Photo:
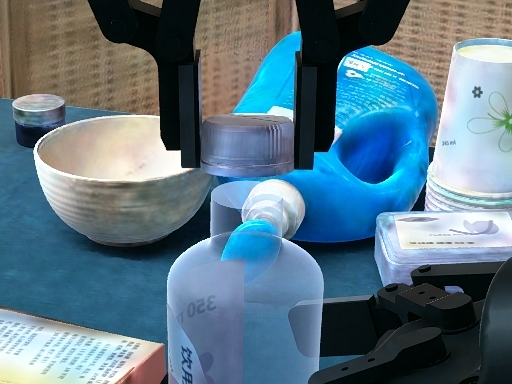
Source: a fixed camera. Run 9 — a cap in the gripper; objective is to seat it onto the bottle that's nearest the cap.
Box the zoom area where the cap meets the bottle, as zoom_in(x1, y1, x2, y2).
zoom_in(170, 80, 330, 240)
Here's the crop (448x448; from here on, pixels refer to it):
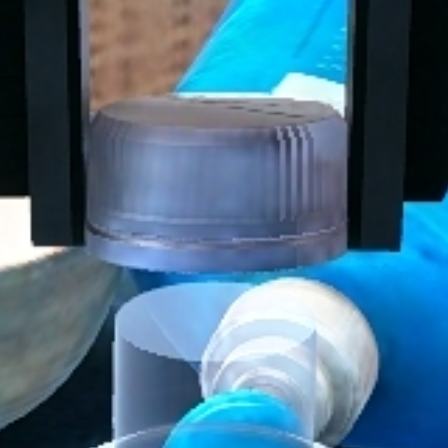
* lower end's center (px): (217, 248)
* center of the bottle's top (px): (215, 320)
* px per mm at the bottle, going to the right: 8.1
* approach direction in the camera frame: [-0.01, 0.92, 0.40]
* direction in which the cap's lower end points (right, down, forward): [0.00, 0.98, 0.21]
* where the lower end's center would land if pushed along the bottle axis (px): (217, 305)
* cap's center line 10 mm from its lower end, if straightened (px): (217, 173)

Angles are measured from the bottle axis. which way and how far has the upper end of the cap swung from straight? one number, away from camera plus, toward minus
+11°

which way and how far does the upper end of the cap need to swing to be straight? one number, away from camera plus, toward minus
-11°

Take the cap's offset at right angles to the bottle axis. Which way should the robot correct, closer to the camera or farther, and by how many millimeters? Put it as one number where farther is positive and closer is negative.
-4.9 mm

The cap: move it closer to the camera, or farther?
Closer

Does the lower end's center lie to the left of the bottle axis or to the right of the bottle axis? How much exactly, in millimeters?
right, 0.2 mm

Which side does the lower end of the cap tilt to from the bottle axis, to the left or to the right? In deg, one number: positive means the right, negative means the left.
0
